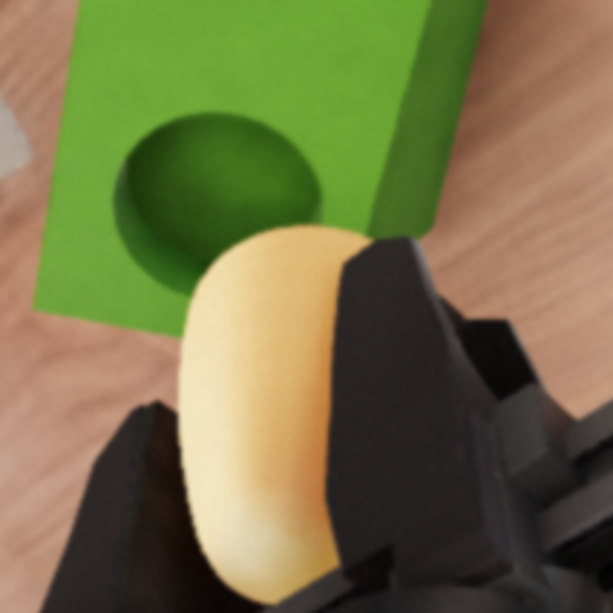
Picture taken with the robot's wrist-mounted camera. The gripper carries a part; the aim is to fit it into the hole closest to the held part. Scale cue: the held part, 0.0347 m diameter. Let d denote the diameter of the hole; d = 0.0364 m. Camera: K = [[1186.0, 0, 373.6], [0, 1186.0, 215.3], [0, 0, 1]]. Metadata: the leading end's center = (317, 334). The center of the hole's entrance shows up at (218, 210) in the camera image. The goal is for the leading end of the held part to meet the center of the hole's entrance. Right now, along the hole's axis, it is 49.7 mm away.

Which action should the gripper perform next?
Tilt the part's tail end 5.5 deg to the right and 3.9 deg nearer to the camera, pivoting on its leading end. Shift the part 16.7 mm to the left and 6.6 mm further from the camera. Then guide it straight in.

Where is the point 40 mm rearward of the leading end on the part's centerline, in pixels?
(278, 548)

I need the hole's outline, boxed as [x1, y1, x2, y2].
[113, 112, 323, 301]

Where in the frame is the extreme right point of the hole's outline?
(323, 219)

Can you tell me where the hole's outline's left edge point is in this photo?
(112, 200)

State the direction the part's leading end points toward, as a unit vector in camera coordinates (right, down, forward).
[0.06, -0.48, 0.88]

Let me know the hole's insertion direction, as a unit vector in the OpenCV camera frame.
[-0.04, -0.43, 0.90]

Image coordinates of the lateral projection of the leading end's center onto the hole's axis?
(191, 365)

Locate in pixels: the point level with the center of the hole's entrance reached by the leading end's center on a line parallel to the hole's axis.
(317, 184)
